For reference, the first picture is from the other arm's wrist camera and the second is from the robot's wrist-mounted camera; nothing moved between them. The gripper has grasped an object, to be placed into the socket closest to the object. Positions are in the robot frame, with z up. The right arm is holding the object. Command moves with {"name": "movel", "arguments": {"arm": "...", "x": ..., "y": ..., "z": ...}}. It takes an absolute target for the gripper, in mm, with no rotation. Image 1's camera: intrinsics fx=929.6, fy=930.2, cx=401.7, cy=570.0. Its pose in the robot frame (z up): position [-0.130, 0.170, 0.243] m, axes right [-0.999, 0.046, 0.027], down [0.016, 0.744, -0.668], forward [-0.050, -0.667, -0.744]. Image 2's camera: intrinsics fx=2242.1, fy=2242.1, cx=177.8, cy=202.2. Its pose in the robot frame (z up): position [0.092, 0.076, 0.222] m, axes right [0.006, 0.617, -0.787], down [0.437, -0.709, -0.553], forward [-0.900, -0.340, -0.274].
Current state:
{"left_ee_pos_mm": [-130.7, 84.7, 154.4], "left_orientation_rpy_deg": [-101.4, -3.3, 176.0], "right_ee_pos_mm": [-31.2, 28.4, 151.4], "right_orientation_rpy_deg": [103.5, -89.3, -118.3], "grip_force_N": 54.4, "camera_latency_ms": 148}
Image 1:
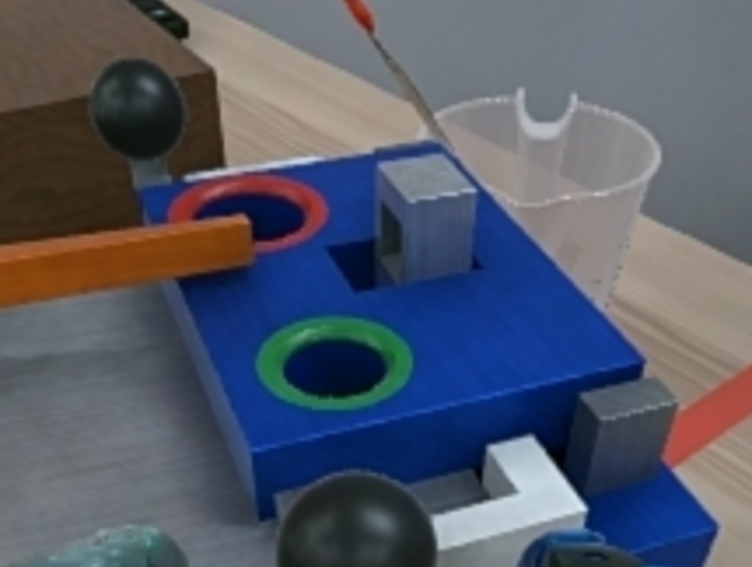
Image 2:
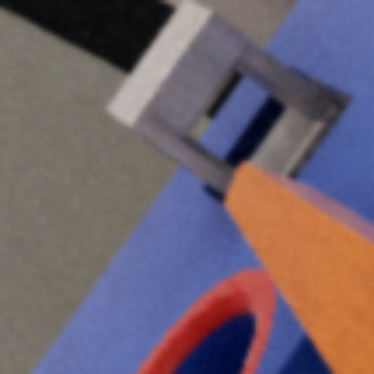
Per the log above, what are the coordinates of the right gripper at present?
[-31.2, 28.4, 151.4]

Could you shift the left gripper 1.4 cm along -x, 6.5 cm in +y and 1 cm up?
{"name": "movel", "arguments": {"arm": "left", "x": -144.7, "y": 149.7, "z": 164.4}}

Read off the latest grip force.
54.4 N
